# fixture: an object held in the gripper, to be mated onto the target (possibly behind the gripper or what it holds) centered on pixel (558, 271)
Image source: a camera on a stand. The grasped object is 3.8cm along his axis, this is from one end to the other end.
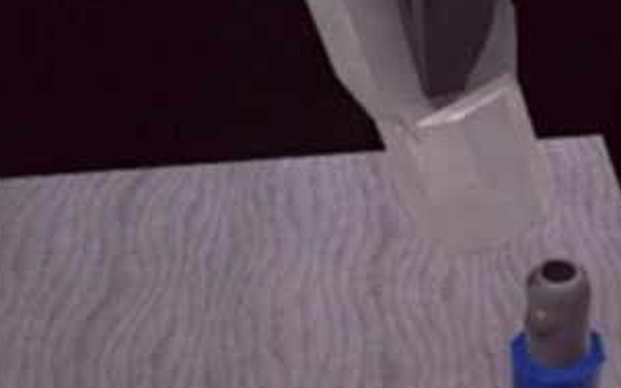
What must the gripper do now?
Tilt the object's upper end 15.8° to the right and 6.0° nearer to the camera, pivoting on its lower end. Shift the object 8.8 mm to the right and 4.2 mm nearer to the camera. Then guide it straight on.
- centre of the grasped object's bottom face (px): [488, 216]
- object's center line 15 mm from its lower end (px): [451, 112]
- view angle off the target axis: 50.9°
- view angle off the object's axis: 61.5°
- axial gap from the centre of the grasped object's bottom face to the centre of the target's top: 5.6 mm
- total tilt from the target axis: 16.9°
